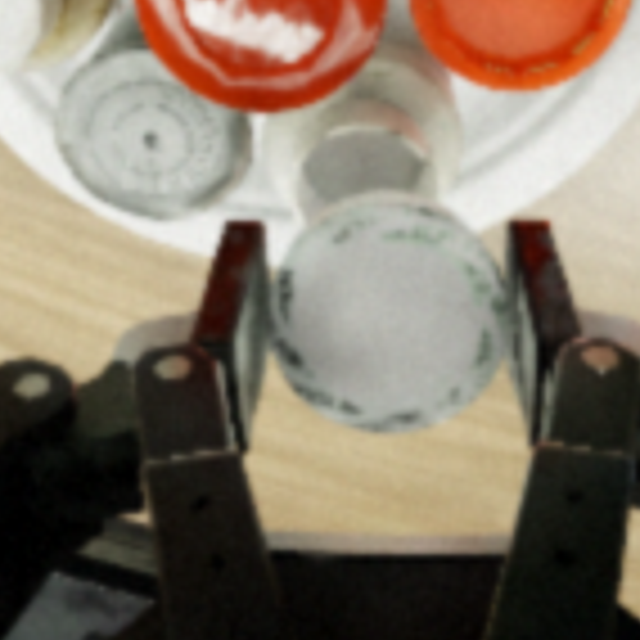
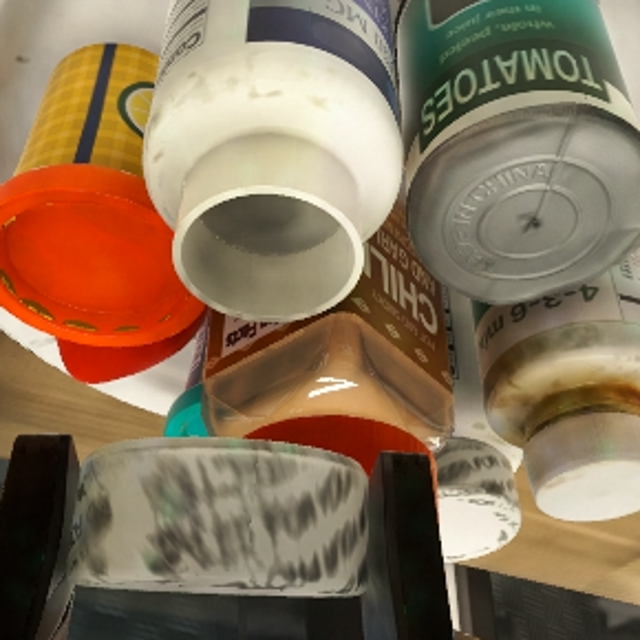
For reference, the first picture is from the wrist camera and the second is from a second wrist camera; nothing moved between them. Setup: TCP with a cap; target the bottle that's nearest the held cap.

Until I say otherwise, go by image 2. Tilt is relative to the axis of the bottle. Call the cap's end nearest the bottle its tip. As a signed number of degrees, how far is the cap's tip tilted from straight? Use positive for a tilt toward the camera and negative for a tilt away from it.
+20°
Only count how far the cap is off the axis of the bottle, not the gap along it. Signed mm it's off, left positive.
4.2 mm
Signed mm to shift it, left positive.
-4.2 mm
